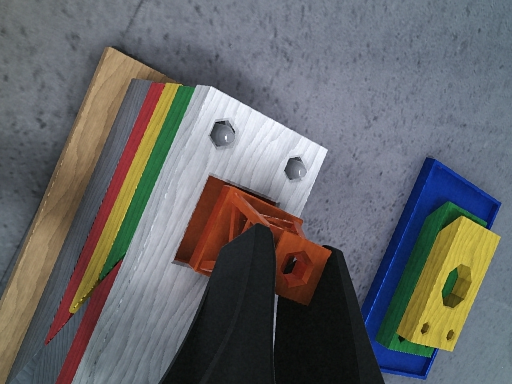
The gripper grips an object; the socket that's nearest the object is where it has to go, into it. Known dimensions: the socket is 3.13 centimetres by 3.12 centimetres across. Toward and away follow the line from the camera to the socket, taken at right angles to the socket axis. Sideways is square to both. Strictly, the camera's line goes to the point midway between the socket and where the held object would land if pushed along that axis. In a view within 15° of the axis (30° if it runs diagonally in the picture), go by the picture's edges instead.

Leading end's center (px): (242, 240)
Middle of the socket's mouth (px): (229, 230)
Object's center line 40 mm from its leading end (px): (294, 268)
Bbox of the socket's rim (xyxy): [172, 173, 279, 281]
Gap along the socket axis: 4.1 mm
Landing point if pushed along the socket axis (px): (236, 236)
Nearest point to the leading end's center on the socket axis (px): (234, 234)

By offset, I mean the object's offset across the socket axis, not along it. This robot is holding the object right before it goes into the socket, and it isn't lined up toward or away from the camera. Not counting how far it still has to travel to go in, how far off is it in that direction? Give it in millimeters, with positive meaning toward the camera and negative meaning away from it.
-4.2 mm

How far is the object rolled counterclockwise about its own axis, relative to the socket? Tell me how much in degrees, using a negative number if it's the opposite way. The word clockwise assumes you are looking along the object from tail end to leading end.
-3

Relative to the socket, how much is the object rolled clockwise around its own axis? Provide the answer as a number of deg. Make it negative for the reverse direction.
+3

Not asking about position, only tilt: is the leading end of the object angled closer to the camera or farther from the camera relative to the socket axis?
Farther

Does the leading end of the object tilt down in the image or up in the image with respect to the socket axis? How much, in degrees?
Down, 1°

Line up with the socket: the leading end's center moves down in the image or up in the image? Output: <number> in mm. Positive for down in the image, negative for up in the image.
-0.3

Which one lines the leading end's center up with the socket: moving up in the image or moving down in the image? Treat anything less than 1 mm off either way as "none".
none
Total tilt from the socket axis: 13°
